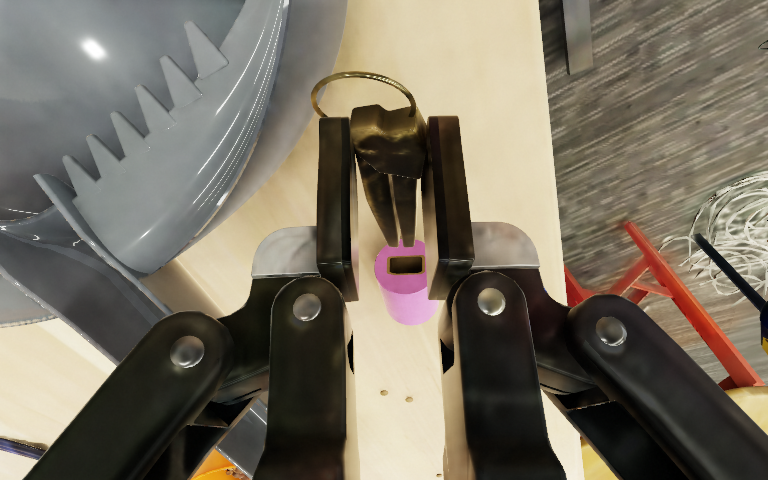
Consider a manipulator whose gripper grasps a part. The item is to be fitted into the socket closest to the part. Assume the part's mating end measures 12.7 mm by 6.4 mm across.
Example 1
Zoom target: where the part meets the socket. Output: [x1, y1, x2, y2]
[280, 110, 540, 370]
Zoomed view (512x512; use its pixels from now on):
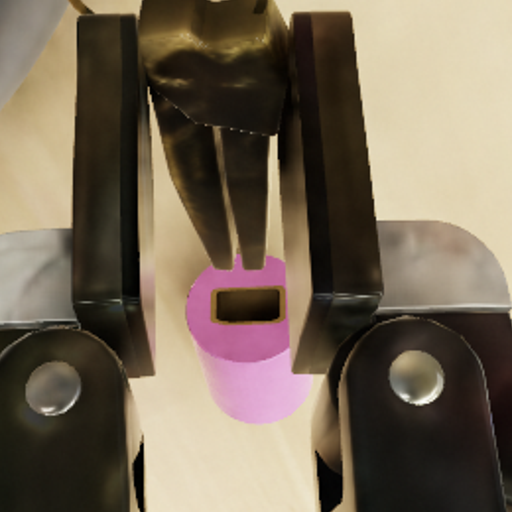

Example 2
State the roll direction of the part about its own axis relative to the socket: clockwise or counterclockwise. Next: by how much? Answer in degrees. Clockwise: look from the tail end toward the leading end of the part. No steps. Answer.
7° clockwise

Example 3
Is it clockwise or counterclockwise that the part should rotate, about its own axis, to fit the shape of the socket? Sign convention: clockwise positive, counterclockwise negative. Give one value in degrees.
-7

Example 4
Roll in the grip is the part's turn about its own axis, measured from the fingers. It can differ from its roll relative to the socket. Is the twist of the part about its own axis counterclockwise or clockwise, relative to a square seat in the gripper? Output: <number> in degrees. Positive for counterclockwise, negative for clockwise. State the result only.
-9

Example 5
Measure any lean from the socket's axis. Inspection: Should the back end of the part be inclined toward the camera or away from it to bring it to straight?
The back end should be inclined 7° away from the camera.

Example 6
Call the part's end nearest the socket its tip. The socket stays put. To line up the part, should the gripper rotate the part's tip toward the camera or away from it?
Rotate the tip 7° toward the camera.

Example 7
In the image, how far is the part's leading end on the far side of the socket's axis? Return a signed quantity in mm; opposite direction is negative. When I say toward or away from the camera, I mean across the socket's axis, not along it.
-7.4

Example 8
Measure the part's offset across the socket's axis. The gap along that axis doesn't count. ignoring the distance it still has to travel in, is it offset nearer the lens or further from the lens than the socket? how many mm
nearer the lens, 7.4 mm
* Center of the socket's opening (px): (247, 305)
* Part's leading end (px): (238, 257)
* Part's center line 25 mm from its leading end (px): (227, 190)
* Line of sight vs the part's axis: 25°
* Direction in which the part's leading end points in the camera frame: [0.11, 0.42, 0.90]
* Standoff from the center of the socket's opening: 32.5 mm
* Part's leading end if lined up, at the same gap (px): (234, 224)
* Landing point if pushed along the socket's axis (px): (251, 334)
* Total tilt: 7°
